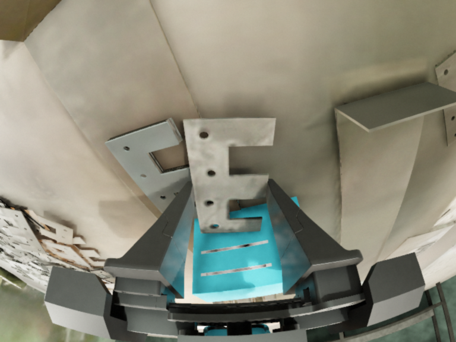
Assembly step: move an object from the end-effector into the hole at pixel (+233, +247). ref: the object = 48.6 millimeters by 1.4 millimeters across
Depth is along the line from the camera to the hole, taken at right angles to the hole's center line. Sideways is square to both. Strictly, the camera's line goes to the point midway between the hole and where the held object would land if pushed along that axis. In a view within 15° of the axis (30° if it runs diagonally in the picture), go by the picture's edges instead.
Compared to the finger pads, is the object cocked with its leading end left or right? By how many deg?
0°
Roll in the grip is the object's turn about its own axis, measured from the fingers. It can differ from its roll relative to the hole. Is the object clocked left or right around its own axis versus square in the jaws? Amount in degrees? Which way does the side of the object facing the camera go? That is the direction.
1° right
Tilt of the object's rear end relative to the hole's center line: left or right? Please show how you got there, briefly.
Leading end at [230, 231]
50 mm back along its center line: [230, 189]
If it were straight, that would be at [209, 197]
The difference has a component of 21.9 px right
At about 1.53 px/mm, that's 21.9 / 1.53 = 14.3 mm
Its rear end leans asin(14.3 / 50) = 17° that way, so its leading end points left
=> right
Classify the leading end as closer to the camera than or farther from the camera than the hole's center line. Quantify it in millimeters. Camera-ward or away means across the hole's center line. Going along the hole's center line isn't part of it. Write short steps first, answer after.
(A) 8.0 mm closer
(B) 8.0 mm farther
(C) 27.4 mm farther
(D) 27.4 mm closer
Leading end at [230, 231], hole at [233, 247]
Gap along the axis ≈ 11.2 mm
Pushed straight in, it lands at [234, 237]
Its miss has a component of 8.2 px farther from the camera
Scale that way ≈ 1.02 px/mm
Offset = 8.2 / 1.02 = 8.0 mm
=> B
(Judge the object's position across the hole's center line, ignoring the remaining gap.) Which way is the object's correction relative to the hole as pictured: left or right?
Left
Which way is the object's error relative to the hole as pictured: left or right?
Right
